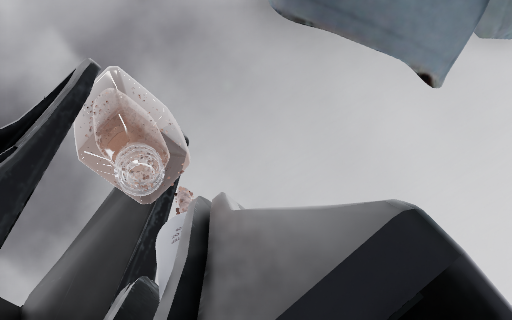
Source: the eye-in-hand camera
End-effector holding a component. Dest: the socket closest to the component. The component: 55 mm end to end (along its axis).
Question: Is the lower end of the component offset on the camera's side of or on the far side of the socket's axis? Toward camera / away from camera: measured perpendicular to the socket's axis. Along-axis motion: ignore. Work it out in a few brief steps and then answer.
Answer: Leading end at [182, 191], socket at [141, 177]
Gap along the axis ≈ 7.2 mm
Pushed straight in, it lands at [176, 178]
Its miss has a component of 12.7 px away from the camera
Scale that way ≈ 3.59 px/mm
Offset = 12.7 / 3.59 = 3.5 mm
Final answer: far side
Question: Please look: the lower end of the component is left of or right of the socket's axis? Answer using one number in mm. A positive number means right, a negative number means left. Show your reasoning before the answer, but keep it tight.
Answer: Leading end at [182, 191], socket at [141, 177]
Gap along the axis ≈ 7.2 mm
Pushed straight in, it lands at [176, 178]
Its miss has a component of 32.9 px right
Scale that way ≈ 4.12 px/mm
Offset = 32.9 / 4.12 = 8.0 mm
Final answer: 8.0
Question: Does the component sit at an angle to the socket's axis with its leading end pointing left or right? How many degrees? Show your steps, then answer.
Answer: Leading end at [182, 191]
10 mm back along its center line: [185, 209]
If it were straight, that would be at [191, 212]
The difference has a component of 4.2 px left
At about 4.52 px/mm, that's 4.2 / 4.52 = 0.9 mm
Its tail end leans asin(0.9 / 10) = 5° that way, so its leading end points right
Final answer: right, 5°
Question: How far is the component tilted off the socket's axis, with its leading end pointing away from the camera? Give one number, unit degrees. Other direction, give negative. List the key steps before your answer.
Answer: Leading end at [182, 191]
10 mm back along its center line: [185, 209]
If it were straight, that would be at [191, 212]
The difference has a component of 4.0 px towards the camera
At about 3.8 px/mm, that's 4.0 / 3.8 = 1.1 mm
Its tail end leans asin(1.1 / 10) = 6° that way, so its leading end points away from the camera
Final answer: 6
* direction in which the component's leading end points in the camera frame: [-0.19, -0.36, 0.92]
